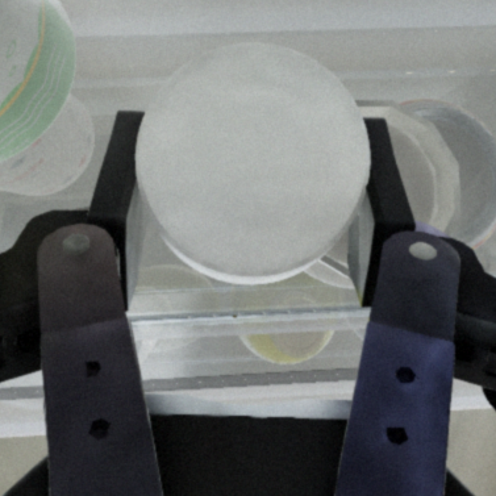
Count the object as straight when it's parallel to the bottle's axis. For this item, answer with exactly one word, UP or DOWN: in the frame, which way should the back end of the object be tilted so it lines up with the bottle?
DOWN
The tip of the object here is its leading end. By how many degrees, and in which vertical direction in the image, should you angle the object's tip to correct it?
6° up
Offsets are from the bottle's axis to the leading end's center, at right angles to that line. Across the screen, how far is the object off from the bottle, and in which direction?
26.1 mm to the left
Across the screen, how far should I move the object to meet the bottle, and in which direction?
26.1 mm to the right
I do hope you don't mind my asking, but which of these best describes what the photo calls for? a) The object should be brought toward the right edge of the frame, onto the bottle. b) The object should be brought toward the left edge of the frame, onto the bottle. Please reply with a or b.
a
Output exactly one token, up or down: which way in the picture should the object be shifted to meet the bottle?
down
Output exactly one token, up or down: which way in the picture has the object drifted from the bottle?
up
